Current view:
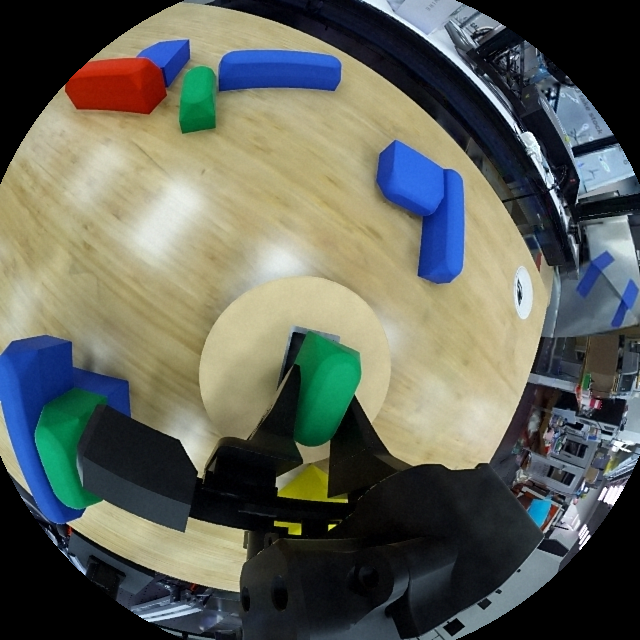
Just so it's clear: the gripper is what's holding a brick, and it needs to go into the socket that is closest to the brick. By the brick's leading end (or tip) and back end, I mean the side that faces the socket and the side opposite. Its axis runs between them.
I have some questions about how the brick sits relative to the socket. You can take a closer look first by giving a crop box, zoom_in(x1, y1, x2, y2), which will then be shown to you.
zoom_in(210, 300, 390, 480)
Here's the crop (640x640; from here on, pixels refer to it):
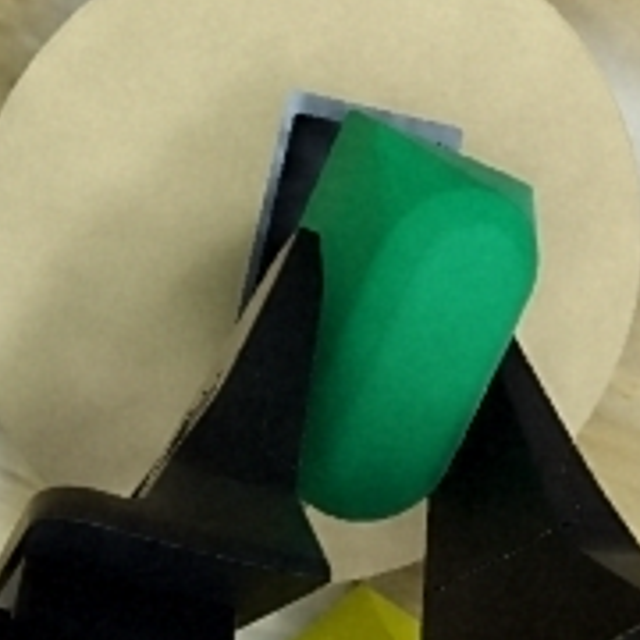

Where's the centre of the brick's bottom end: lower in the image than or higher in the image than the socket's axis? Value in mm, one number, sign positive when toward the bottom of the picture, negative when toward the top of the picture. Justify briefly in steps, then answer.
Leading end at (356, 291), socket at (337, 288)
Gap along the axis ≈ 8.3 mm
Pushed straight in, it lands at (344, 279)
Its miss has a component of 8.8 px toward the top of the picture
Scale that way ≈ 4.72 px/mm
Offset = 8.8 / 4.72 = 1.9 mm
=> -1.9

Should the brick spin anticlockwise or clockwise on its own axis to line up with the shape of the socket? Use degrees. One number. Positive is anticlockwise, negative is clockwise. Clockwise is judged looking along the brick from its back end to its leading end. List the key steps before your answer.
Across its leading end, its midline runs from (293, 432) to (424, 138)
Matched to the socket, that would run from (319, 437) to (397, 129)
So it's rolled about 10° clockwise
=> 10
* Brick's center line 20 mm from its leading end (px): (387, 329)
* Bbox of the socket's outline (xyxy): [224, 111, 451, 440]
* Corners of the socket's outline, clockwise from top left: (294, 111), (451, 146), (377, 440), (224, 425)
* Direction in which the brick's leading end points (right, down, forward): [-0.29, -0.09, 0.95]
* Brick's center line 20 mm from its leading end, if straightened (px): (390, 325)
